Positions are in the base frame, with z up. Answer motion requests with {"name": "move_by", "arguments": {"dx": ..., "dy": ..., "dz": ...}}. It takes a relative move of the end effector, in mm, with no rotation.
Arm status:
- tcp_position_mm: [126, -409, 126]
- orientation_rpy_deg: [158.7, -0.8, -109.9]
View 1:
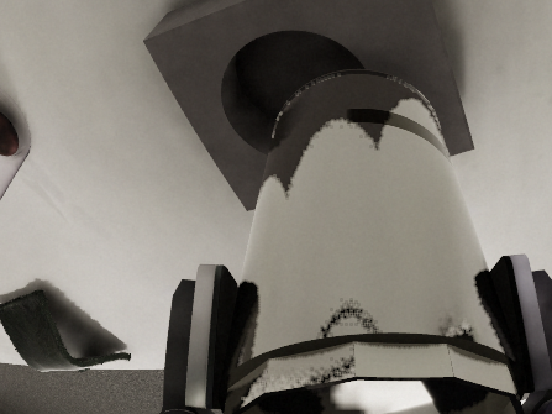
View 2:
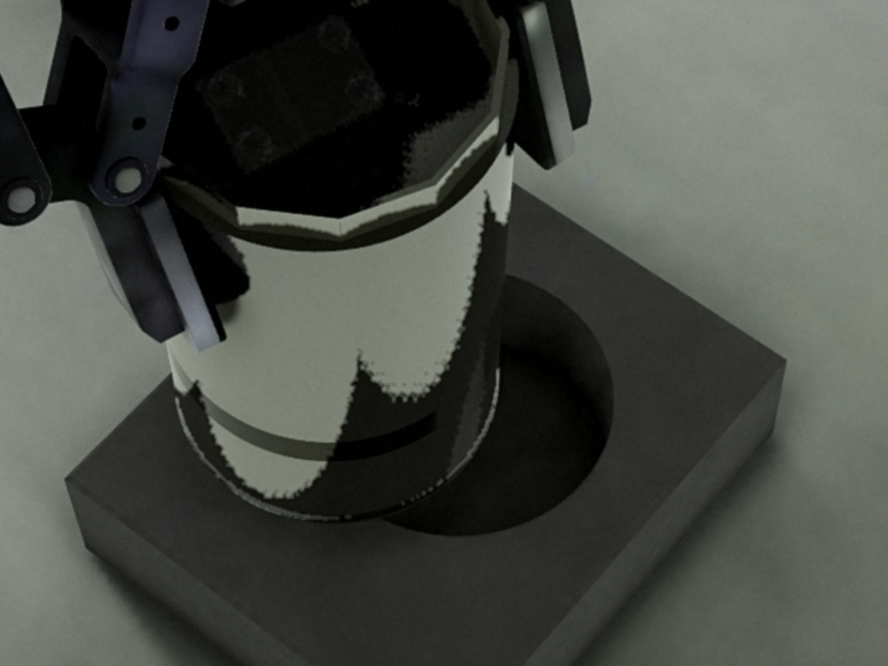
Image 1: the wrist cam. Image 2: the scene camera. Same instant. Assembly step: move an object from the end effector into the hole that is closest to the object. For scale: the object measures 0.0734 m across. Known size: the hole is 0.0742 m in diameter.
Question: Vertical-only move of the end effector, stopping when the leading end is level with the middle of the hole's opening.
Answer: {"name": "move_by", "arguments": {"dx": 0, "dy": 0, "dz": -29}}
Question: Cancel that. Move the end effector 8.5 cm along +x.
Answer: {"name": "move_by", "arguments": {"dx": 85, "dy": 0, "dz": 0}}
